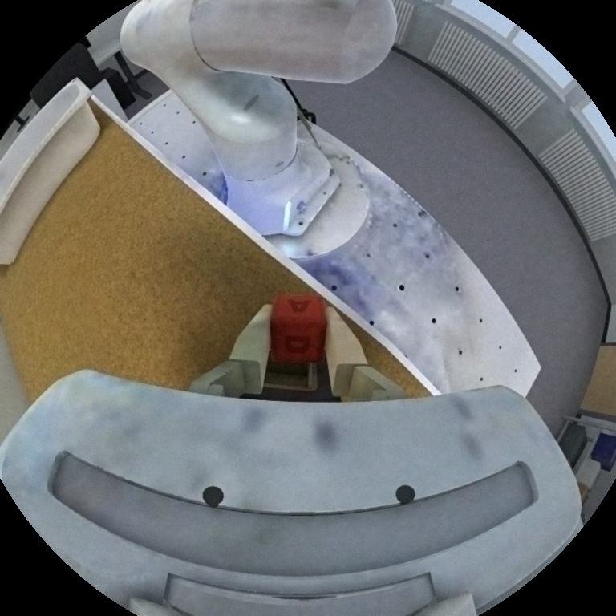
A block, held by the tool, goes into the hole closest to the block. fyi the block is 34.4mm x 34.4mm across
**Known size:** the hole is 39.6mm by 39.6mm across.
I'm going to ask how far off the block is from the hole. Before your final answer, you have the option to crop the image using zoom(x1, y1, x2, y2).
zoom(220, 270, 360, 410)
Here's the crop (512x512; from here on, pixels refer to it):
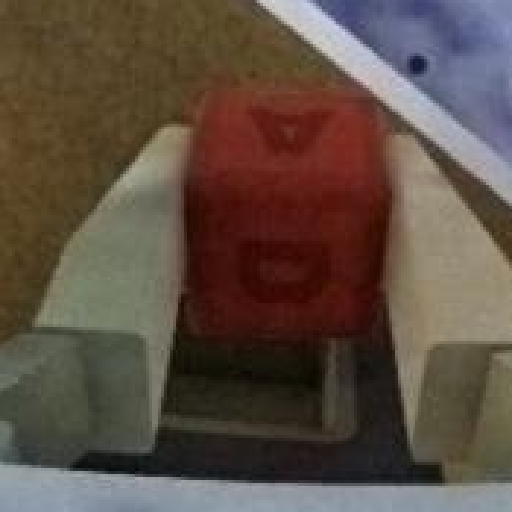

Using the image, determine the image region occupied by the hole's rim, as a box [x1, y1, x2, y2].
[104, 289, 337, 431]

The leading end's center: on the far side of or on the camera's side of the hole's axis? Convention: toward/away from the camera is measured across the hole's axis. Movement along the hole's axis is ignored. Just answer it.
Far side

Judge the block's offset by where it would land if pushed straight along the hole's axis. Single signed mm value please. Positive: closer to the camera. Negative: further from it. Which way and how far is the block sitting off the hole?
-12.0

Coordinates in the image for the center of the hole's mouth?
(229, 353)

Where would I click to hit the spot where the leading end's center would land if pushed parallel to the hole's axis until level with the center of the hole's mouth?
(279, 323)

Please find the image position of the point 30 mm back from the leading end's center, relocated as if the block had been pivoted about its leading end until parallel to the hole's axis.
(298, 141)

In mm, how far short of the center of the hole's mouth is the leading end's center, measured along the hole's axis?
8.8 mm

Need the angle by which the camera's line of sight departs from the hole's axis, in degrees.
55°

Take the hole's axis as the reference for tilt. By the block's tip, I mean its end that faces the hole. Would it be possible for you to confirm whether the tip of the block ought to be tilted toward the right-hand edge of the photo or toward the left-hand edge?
It ought to be tilted toward the left-hand edge.

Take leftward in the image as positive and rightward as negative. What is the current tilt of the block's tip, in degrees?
-3°

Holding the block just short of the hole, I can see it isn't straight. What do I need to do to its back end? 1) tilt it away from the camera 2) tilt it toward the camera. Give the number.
1

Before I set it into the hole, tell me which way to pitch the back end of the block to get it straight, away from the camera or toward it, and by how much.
Away from the camera by 10°

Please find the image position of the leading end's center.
(283, 285)

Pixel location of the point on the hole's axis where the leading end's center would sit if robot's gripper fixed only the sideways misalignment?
(232, 314)
